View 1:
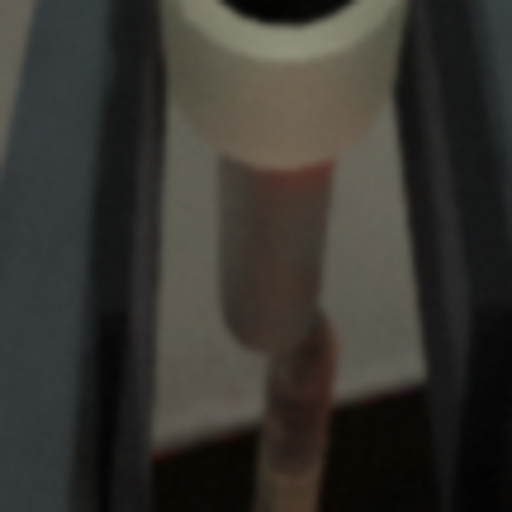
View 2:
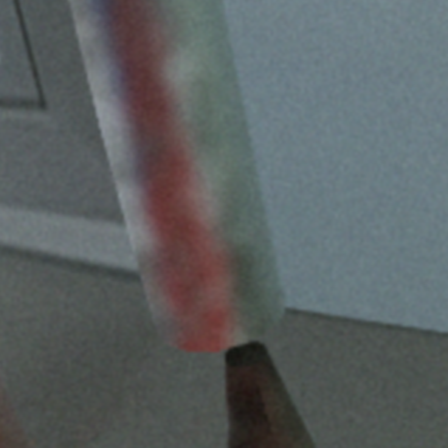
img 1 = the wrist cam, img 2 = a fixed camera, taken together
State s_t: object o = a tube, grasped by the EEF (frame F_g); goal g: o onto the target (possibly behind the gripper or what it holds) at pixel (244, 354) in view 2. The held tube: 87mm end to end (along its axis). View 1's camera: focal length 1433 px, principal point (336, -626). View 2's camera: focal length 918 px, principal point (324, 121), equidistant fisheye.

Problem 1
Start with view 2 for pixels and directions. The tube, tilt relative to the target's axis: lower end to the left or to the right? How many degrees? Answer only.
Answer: 0°

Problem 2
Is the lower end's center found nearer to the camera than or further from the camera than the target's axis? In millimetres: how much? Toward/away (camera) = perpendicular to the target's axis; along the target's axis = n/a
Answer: 4.8 mm further

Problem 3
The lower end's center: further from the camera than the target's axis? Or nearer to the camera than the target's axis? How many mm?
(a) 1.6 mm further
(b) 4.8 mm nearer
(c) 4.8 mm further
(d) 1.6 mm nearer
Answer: c
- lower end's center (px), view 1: (270, 295)
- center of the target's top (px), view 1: (307, 317)
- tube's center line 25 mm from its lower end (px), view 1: (273, 216)
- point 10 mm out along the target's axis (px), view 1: (310, 289)
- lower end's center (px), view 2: (221, 314)
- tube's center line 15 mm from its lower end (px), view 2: (184, 164)
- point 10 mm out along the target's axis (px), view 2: (220, 255)
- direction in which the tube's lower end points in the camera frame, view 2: [0.16, 0.93, 0.33]
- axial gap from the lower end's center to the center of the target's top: 1.7 mm
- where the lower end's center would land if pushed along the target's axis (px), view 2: (225, 329)
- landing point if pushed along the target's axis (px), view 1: (269, 300)
